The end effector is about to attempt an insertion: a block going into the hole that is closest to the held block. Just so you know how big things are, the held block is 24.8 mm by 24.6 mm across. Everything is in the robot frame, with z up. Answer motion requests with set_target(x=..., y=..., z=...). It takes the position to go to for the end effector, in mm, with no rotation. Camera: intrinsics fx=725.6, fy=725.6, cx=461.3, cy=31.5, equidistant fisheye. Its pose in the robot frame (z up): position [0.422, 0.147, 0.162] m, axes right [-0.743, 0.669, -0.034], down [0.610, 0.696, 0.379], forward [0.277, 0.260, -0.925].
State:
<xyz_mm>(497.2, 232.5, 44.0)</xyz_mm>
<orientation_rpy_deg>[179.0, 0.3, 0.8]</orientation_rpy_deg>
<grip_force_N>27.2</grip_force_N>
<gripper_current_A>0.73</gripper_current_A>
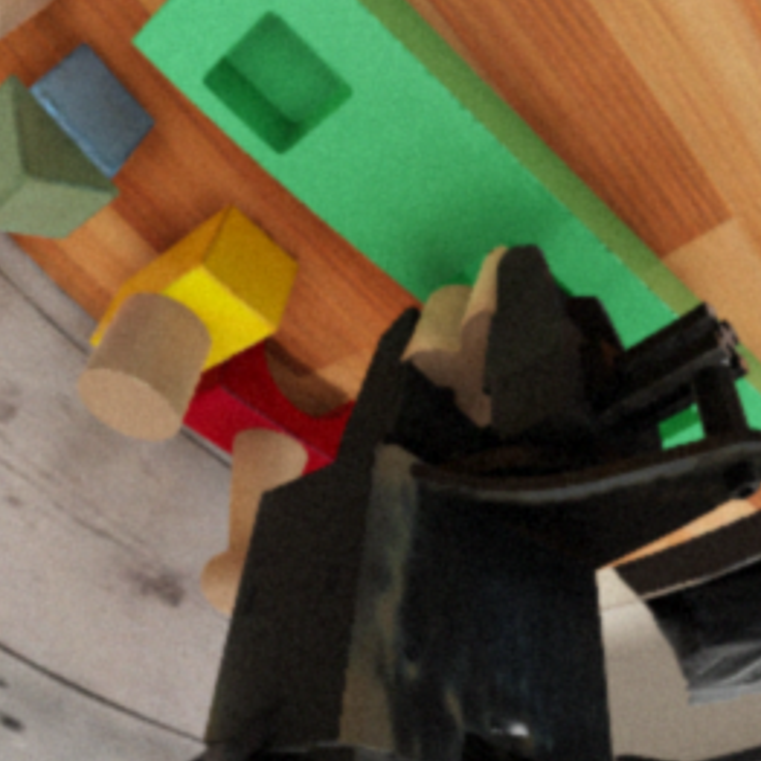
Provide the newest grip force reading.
27.2 N
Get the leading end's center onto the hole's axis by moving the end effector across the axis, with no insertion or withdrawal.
set_target(x=503.5, y=242.4, z=44.0)
